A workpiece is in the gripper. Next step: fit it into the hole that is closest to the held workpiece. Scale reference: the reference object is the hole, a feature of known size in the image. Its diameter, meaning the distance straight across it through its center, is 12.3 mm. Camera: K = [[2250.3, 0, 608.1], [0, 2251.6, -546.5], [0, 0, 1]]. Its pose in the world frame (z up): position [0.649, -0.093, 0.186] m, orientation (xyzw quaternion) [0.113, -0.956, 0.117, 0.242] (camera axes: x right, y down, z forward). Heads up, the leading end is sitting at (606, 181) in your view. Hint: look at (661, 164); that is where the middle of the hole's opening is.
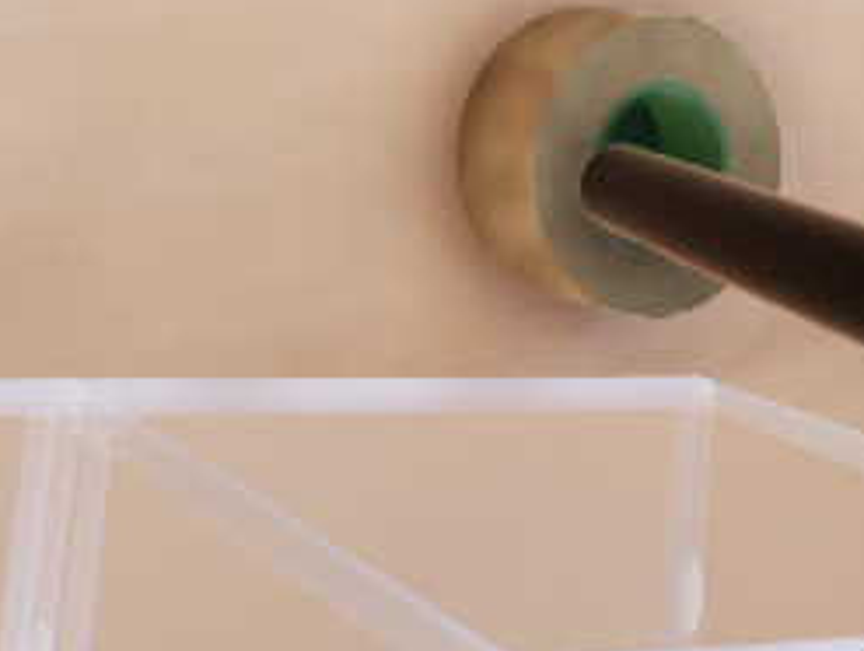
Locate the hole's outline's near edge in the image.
(599, 151)

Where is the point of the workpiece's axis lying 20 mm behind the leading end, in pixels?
(731, 232)

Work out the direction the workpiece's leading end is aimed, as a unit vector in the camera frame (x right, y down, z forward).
[-0.47, 0.09, 0.88]

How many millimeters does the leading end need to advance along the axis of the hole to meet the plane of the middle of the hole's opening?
1.7 mm

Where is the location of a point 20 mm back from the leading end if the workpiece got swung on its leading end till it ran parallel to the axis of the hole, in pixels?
(735, 209)

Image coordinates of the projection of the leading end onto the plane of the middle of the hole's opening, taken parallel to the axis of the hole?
(596, 178)

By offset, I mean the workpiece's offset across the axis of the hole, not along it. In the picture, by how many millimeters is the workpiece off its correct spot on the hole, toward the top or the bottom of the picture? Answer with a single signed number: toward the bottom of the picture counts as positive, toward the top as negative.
+2.2 mm

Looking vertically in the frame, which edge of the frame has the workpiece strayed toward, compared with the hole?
The bottom edge

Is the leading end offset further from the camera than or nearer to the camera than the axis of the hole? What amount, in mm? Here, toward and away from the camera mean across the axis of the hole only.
6.0 mm nearer

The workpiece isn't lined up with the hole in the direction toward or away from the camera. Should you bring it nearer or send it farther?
Farther

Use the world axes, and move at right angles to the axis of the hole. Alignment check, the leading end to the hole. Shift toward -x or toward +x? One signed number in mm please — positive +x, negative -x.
-6.1

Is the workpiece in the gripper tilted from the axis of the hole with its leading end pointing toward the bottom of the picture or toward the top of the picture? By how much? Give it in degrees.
5° up

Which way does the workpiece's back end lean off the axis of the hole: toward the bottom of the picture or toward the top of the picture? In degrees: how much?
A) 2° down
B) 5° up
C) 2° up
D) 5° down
D

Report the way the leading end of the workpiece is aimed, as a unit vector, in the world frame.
[0.00, -0.08, -1.00]

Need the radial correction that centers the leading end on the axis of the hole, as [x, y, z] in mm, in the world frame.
[-6.1, -1.9, 0.0]

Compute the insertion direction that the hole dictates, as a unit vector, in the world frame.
[0.00, 0.00, -1.00]

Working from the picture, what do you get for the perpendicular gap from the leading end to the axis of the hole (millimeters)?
6.4
